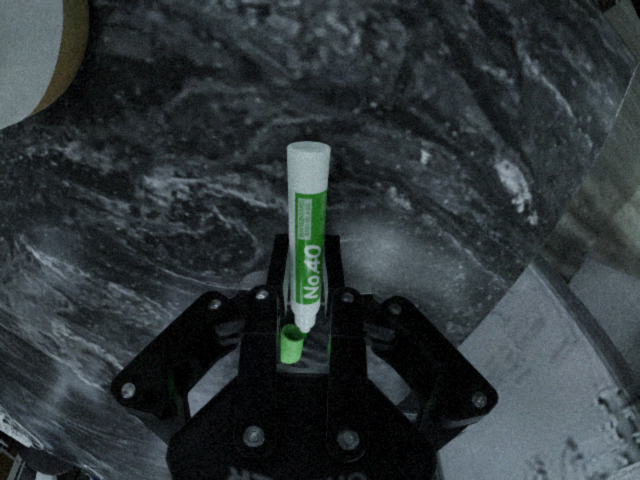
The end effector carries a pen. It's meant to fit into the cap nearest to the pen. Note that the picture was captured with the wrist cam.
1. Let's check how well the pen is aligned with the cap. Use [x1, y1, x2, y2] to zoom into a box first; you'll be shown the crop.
[250, 280, 350, 380]
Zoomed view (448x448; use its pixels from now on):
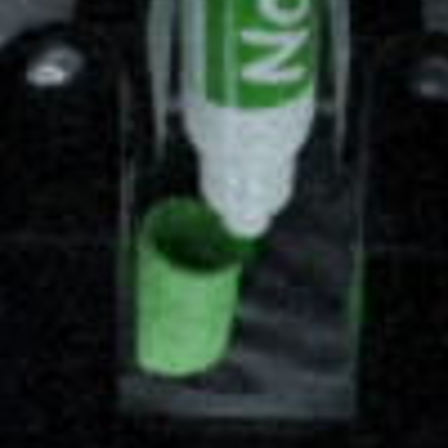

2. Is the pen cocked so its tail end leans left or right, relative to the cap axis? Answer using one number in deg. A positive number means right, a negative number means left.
-11

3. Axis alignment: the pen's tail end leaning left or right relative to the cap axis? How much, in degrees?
left, 11°

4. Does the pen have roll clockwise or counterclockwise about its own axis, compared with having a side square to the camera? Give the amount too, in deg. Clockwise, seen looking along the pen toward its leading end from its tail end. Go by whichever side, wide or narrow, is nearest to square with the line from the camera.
Unclear from this view: probably between 18° clockwise and 12° counterclockwise. I'd look again from closer, or from another side.

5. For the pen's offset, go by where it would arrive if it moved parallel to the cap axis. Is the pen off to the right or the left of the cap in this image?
The right

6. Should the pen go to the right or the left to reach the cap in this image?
The left

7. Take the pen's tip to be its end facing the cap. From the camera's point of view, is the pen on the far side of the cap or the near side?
The near side

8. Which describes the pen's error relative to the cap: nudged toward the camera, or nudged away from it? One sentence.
It's nudged toward the camera.
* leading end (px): (245, 248)
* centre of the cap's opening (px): (194, 236)
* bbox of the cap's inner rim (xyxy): [150, 203, 236, 269]
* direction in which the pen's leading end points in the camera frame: [-0.04, 0.85, 0.53]
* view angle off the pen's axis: 40°
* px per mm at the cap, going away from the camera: 5.0
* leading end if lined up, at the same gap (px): (204, 198)
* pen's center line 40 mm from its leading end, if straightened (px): (314, 34)
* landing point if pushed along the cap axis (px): (233, 285)
